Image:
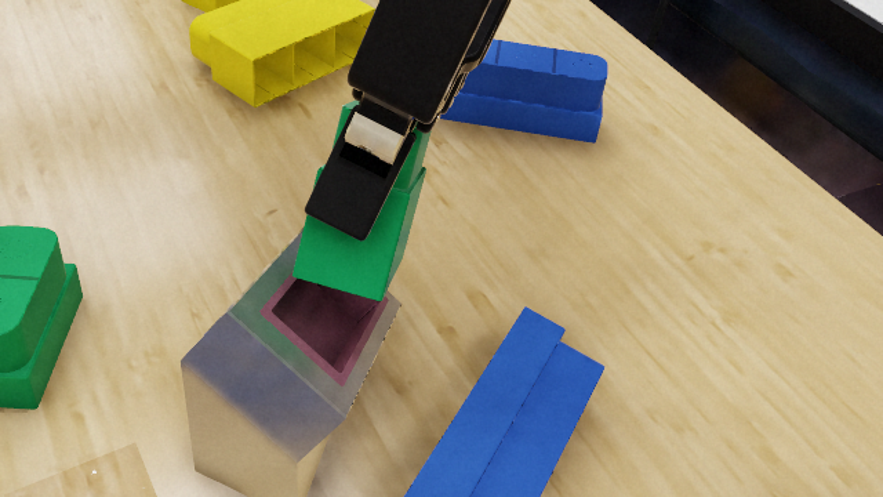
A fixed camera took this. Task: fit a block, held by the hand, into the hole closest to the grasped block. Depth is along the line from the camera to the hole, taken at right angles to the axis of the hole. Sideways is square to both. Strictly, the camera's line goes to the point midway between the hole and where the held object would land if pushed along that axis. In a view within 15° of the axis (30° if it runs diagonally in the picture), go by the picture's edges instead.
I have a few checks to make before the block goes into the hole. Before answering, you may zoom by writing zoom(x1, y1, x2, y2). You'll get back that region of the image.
zoom(120, 180, 390, 450)
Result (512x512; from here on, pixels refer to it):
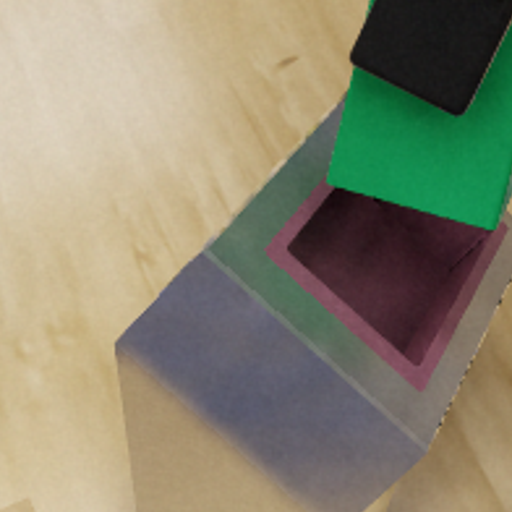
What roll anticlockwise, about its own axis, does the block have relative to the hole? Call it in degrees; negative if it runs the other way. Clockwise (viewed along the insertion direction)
1
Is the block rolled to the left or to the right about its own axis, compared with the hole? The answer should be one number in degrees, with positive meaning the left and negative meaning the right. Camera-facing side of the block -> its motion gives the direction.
-1
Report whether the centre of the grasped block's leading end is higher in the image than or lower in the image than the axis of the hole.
Higher
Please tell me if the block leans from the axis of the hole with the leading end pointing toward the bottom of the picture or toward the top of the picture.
Down
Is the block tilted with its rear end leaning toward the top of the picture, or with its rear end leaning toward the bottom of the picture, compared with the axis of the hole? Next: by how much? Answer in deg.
29° up
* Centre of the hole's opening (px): [399, 237]
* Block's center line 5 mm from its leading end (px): [445, 140]
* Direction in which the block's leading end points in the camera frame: [-0.26, 0.94, 0.23]
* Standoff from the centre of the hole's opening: 16.2 mm
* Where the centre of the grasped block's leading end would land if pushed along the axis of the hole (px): [386, 217]
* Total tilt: 30°
